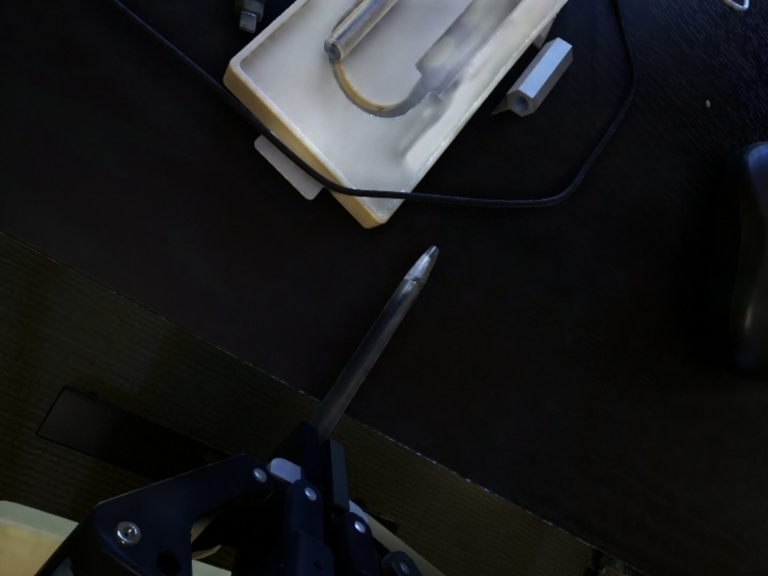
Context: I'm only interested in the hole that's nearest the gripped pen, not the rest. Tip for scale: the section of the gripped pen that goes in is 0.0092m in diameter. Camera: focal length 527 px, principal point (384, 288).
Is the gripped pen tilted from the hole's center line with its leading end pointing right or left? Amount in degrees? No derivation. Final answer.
left, 3.2°
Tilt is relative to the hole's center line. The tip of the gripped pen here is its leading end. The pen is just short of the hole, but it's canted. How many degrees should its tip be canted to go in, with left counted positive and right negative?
-3.2°
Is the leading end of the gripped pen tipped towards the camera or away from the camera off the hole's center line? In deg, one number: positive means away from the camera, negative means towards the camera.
1.7
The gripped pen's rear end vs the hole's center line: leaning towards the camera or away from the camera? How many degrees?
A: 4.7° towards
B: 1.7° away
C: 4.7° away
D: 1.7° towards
D
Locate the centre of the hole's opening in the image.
(520, 103)
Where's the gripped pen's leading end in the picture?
(435, 248)
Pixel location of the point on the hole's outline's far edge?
(516, 109)
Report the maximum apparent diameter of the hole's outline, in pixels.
19 px
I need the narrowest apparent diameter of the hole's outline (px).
14 px
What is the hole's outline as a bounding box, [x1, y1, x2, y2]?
[511, 95, 528, 111]
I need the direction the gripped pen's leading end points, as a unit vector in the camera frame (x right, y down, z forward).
[0.52, -0.78, 0.35]
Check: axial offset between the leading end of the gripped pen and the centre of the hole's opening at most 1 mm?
no
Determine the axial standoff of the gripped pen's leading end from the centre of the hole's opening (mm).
95 mm
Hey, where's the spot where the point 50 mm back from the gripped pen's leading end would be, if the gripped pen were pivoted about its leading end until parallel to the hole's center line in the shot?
(372, 333)
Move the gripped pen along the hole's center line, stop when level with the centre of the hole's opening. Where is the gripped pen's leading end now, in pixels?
(534, 114)
